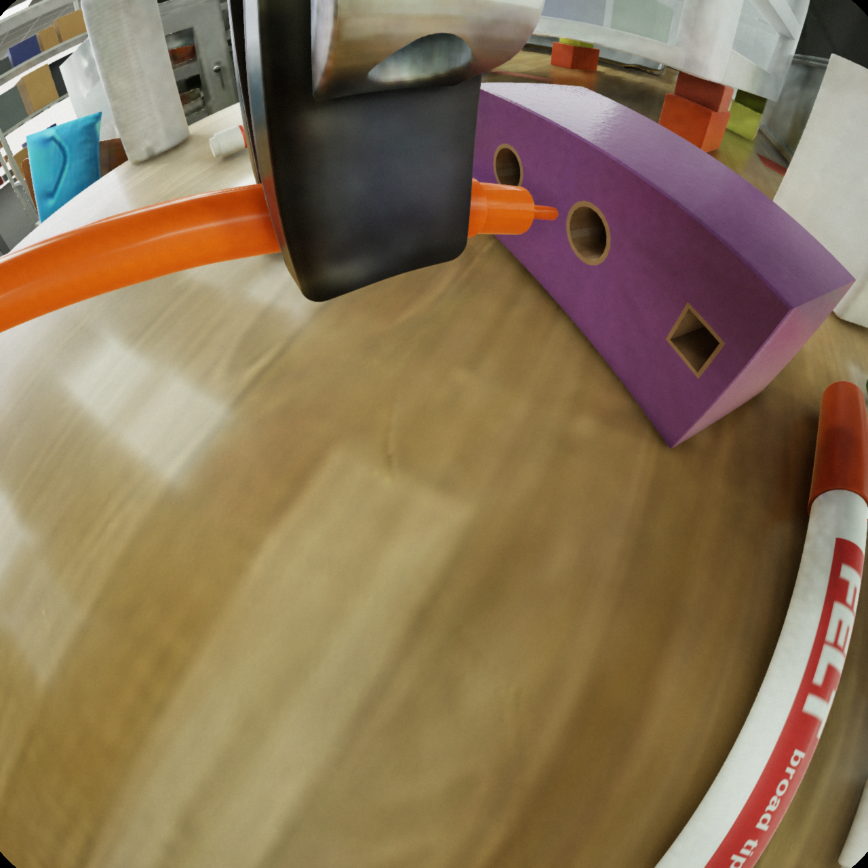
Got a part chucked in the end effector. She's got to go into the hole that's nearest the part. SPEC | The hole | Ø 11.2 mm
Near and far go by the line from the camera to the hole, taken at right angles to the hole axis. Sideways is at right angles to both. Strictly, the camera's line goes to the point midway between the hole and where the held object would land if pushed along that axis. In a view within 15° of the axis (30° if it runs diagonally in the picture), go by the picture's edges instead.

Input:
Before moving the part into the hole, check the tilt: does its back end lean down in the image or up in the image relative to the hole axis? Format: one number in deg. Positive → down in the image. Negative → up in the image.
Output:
-9
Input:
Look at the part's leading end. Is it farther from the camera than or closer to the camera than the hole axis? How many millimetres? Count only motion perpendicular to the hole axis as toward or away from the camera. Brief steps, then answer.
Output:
Leading end at (556, 214), hole at (587, 233)
Gap along the axis ≈ 8.4 mm
Pushed straight in, it lands at (589, 209)
Its miss has a component of 7.1 px closer to the camera
Scale that way ≈ 3.23 px/mm
Offset = 7.1 / 3.23 = 2.2 mm
Answer: closer, 2.2 mm
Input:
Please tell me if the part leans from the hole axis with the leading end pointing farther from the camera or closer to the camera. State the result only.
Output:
farther
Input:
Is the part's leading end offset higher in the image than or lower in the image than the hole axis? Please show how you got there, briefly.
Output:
Leading end at (556, 214), hole at (587, 233)
Gap along the axis ≈ 8.4 mm
Pushed straight in, it lands at (589, 209)
Its miss has a component of 22.9 px up in the image
Scale that way ≈ 4.94 px/mm
Offset = 22.9 / 4.94 = 4.6 mm
Answer: higher
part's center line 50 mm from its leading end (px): (270, 220)
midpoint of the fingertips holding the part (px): (353, 230)
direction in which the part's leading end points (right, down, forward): [0.86, -0.27, 0.43]
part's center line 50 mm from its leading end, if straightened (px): (278, 281)
